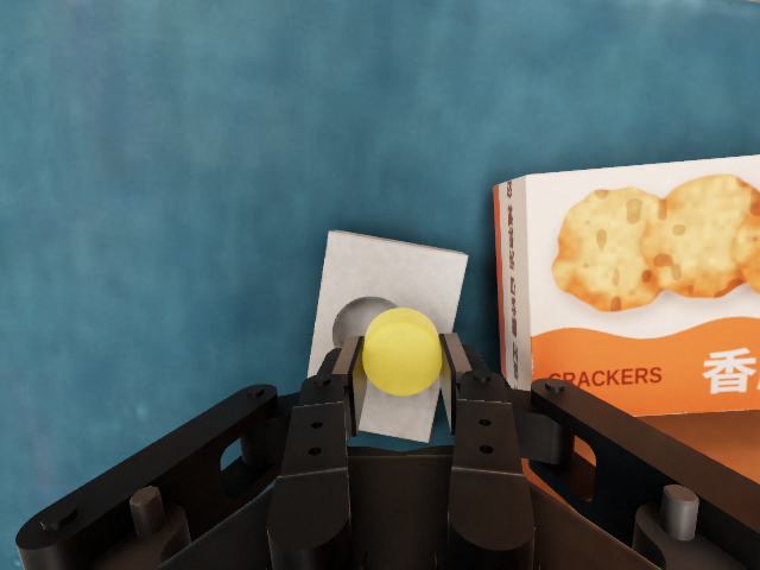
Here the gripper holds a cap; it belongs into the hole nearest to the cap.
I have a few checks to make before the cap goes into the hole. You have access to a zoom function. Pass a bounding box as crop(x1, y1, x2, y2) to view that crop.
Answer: crop(270, 240, 520, 490)
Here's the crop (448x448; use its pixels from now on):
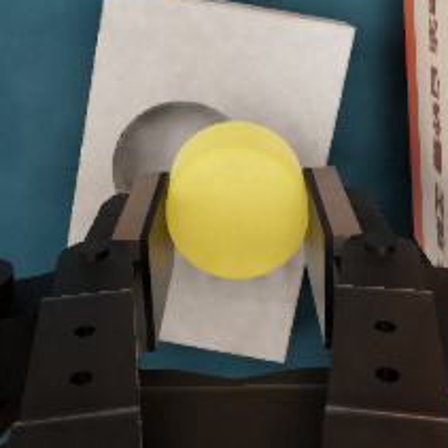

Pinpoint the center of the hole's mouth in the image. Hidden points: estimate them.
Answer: (182, 170)

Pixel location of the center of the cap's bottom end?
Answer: (236, 184)

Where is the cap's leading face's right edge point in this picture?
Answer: (302, 191)

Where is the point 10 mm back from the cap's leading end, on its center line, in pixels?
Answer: (236, 201)

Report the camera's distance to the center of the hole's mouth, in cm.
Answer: 17.7 cm

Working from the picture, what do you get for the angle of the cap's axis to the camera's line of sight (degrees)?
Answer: 22

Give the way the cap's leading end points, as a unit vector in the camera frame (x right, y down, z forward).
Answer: [0.04, -0.23, 0.97]

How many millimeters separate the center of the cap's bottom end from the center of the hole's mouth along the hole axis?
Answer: 11.6 mm

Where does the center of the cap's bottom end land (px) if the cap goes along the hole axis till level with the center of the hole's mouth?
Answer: (235, 169)

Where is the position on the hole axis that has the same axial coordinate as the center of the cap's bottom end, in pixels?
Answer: (178, 185)

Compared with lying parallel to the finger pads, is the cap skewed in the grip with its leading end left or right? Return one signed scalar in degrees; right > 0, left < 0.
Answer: -1

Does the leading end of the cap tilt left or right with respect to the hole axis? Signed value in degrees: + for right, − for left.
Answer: -1

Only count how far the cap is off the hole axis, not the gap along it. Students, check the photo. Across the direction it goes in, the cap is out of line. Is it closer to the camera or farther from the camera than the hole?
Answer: Closer

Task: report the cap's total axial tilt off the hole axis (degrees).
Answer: 3
